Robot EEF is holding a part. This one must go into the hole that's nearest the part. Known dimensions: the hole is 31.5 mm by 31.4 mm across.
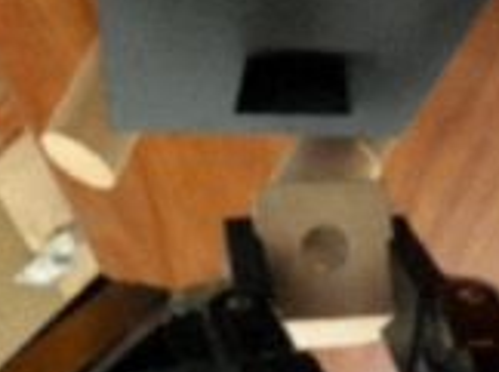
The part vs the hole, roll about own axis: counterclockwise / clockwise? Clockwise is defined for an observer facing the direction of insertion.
counterclockwise
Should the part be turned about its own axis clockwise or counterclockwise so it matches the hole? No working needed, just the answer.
clockwise
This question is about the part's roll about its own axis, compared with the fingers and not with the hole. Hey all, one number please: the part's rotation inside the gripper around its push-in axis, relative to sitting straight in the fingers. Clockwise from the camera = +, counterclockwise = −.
-5°
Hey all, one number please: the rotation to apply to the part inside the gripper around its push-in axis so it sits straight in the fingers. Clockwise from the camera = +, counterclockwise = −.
5°
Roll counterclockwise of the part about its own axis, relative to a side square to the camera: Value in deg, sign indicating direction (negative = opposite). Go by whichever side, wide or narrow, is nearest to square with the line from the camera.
-6
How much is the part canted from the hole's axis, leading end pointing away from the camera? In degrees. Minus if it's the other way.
0
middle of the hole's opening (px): [303, 85]
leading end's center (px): [315, 204]
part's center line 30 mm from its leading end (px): [324, 333]
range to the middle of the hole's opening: 19.0 cm
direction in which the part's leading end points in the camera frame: [0.00, -0.94, 0.35]
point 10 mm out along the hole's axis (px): [306, 121]
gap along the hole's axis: 31.4 mm
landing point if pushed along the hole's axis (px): [304, 86]
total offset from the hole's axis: 0.6 mm
